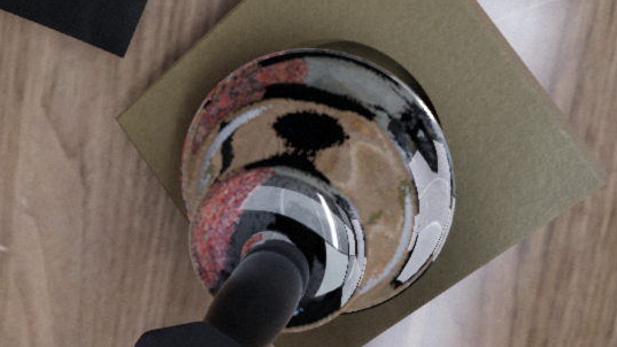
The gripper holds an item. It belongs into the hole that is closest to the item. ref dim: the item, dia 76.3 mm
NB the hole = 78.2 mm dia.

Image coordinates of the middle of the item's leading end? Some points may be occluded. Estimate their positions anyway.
(315, 187)
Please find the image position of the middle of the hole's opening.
(326, 161)
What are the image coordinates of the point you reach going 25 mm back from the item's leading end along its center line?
(295, 219)
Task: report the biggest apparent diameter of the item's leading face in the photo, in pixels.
278
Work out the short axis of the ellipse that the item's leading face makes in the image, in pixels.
258
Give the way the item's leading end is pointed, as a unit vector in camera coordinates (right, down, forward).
[0.21, -0.34, 0.92]
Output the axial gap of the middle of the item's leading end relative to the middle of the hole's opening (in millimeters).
43.0
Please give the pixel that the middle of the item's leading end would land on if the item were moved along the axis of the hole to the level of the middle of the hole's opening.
(359, 170)
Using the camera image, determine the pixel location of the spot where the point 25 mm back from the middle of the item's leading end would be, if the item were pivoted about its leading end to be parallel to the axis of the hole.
(281, 199)
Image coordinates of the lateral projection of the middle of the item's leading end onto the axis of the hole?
(277, 176)
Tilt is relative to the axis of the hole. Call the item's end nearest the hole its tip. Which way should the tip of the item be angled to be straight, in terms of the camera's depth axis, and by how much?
Toward the camera, 4°
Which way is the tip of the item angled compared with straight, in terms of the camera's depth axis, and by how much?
Away from the camera, 4°
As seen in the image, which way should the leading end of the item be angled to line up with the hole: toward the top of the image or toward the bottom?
bottom
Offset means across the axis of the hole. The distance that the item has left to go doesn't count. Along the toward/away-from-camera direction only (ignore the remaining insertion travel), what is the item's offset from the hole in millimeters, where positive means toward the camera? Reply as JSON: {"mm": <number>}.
{"mm": 9.6}
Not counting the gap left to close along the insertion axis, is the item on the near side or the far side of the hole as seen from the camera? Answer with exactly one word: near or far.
near
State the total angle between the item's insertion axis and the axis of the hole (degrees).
14
